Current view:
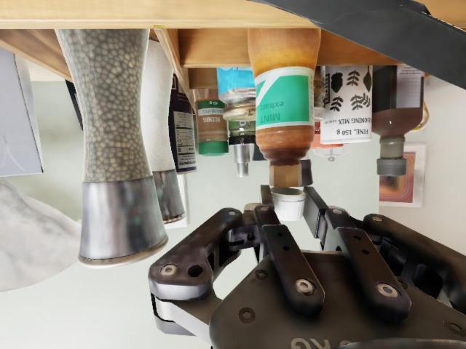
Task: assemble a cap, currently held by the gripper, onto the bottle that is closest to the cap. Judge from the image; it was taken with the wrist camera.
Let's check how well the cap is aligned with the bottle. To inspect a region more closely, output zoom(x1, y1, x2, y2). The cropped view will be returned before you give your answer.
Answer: zoom(240, 150, 340, 250)
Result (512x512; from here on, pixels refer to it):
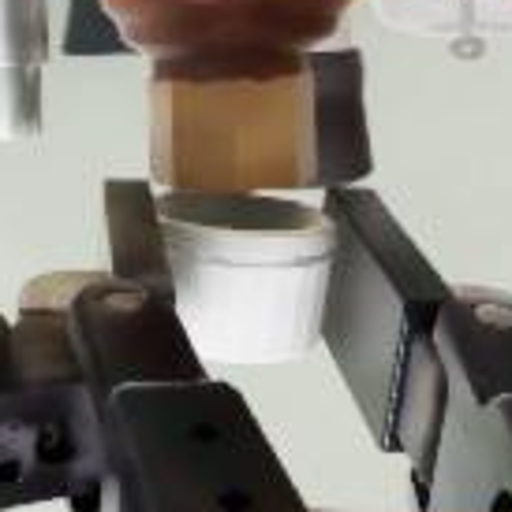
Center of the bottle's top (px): [232, 179]
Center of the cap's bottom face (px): [233, 209]
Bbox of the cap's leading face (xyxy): [131, 189, 338, 234]
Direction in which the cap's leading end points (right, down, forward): [0.04, -0.99, -0.15]
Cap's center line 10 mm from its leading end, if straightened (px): [234, 274]
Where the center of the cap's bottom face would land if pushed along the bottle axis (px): [232, 185]
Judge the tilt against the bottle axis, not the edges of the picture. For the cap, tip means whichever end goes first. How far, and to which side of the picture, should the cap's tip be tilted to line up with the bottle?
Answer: 6° to the left
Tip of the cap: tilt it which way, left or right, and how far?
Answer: 6° to the left
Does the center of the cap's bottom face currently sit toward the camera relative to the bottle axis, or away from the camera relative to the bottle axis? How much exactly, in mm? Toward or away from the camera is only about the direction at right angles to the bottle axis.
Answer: Can't tell exactly from this view: somewhere between 16.0 mm toward and 0.0 mm. I'd look again from closer, or from another side.
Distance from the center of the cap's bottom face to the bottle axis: 5.4 mm
